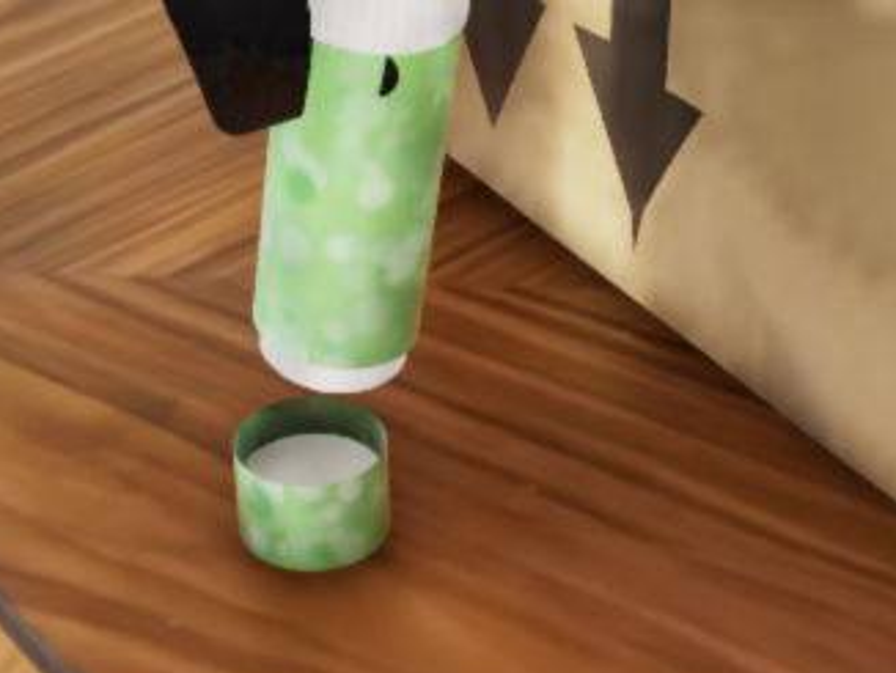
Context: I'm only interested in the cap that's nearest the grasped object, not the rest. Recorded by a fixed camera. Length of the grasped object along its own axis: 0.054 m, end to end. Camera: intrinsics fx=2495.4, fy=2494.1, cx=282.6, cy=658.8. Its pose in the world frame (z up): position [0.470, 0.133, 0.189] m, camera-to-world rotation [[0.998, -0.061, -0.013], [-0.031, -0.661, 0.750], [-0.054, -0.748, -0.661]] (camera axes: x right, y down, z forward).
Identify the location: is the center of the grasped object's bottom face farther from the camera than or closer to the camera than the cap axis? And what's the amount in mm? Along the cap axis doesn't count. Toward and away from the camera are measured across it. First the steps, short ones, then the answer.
Lower end at (332, 355), cap at (312, 472)
Gap along the axis ≈ 22.2 mm
Pushed straight on, it lands at (339, 512)
Its miss has a component of 41.2 px closer to the camera
Scale that way ≈ 5.19 px/mm
Offset = 41.2 / 5.19 = 7.9 mm
Answer: 7.9 mm closer
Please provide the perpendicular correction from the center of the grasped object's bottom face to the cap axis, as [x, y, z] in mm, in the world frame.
[-2.9, 8.0, 0.0]
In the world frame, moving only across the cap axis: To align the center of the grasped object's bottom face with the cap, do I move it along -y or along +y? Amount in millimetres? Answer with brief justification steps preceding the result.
Move right ≈ -2.9 mm, along [1.00, -0.01, 0.00]
Move farther from the camera ≈ 7.9 mm, along [0.01, 1.00, 0.00]
y: -2.9 × -0.01 + 7.9 × 1.0 = 7.9 mm
Answer: 7.9 mm +y
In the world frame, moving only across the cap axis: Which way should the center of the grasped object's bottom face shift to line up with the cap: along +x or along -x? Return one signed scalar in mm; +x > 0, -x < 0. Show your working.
Move right ≈ -2.9 mm, along [1.00, -0.01, 0.00]
Move farther from the camera ≈ 7.9 mm, along [0.01, 1.00, 0.00]
x: -2.9 × 1.0 + 7.9 × 0.01 = -2.8 mm
Answer: -2.8
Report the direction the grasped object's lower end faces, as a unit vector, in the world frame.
[-0.13, 0.03, -0.99]
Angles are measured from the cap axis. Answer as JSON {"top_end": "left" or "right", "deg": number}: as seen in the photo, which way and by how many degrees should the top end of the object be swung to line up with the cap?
{"top_end": "left", "deg": 7}
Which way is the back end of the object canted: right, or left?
It's canted right.
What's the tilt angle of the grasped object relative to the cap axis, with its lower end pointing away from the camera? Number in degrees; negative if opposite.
1
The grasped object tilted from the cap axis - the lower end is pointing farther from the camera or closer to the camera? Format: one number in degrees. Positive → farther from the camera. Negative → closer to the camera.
1
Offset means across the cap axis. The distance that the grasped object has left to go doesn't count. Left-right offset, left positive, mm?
-2.9 mm
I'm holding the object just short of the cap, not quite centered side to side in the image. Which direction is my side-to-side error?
Rightward.
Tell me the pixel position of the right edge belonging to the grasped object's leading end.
(404, 358)
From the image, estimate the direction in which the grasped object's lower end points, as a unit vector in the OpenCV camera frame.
[-0.08, 0.73, 0.68]
